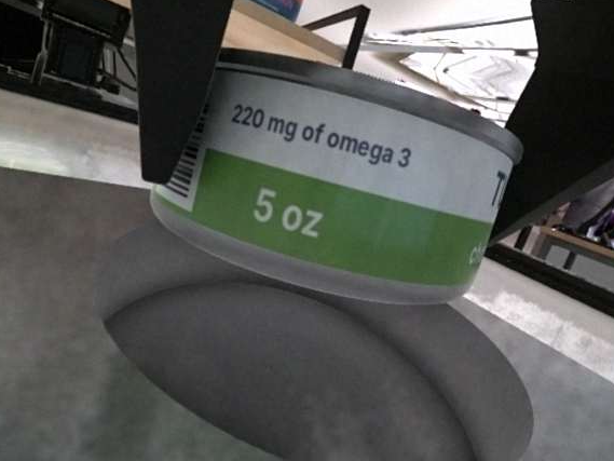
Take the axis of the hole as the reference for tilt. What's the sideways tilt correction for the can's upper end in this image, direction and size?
Right, 4°
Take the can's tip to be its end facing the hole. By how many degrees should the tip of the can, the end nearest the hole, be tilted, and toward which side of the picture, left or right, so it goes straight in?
4° to the left
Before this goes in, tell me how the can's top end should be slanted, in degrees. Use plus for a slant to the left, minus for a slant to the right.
-4°
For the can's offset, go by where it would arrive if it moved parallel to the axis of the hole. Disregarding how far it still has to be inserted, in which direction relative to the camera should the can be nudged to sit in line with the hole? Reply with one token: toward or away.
toward
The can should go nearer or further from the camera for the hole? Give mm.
Nearer, 20.6 mm.
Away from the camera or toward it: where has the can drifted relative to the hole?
Away from it
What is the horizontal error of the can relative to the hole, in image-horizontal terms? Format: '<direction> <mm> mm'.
left 6.2 mm
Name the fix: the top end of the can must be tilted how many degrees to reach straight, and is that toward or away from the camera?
3 degrees toward the camera
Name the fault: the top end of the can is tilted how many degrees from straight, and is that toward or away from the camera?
3 degrees away from the camera
